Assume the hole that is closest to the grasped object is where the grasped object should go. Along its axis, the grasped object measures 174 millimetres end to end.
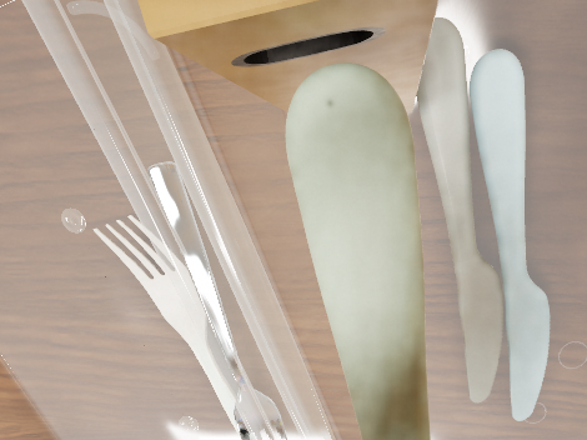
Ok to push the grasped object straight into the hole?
Not yet. Tilt the grasped object's back end 11.0° to the far side, pivoting on its leading end. Move the grasped object 4.0 mm left and 3.2 mm to the far side. Then guide it straight in.

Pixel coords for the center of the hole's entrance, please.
(308, 47)

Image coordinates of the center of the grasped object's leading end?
(335, 66)

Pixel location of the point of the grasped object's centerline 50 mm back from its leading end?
(383, 350)

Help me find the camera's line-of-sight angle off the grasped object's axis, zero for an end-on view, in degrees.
67.3°

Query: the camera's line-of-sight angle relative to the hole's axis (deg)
76.4°

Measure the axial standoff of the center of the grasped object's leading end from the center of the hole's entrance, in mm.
4.1 mm

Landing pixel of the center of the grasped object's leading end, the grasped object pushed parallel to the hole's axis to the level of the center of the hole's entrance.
(330, 38)

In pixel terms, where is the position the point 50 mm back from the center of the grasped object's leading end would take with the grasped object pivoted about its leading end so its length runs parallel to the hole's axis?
(387, 337)
